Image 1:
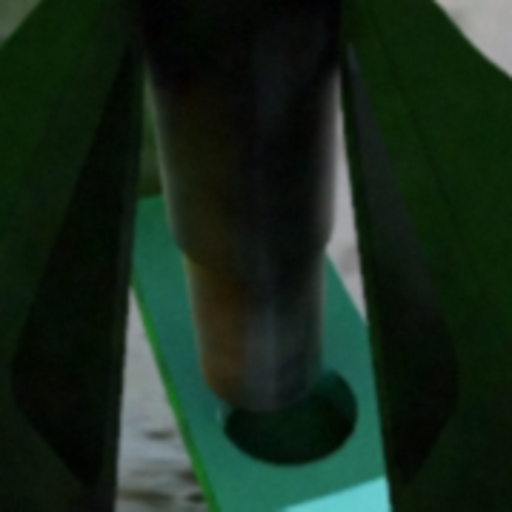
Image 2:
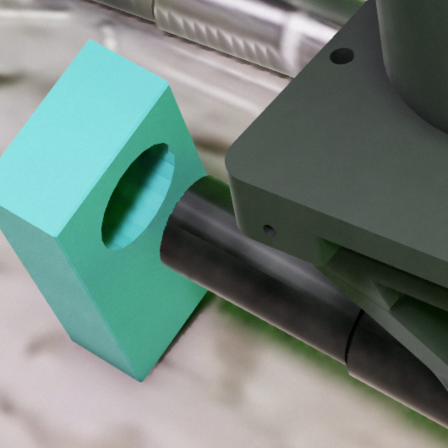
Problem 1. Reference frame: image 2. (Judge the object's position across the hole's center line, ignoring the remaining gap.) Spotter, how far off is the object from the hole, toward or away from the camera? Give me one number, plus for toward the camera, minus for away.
-7.0 mm

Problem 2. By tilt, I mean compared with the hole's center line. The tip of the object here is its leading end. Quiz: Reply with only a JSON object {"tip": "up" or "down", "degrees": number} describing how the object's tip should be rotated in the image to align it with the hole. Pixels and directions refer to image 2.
{"tip": "up", "degrees": 1.5}

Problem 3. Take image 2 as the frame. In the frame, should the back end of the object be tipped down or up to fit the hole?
down

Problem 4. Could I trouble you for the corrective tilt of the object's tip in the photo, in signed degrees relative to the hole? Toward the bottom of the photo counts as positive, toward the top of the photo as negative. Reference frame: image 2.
-1.5°
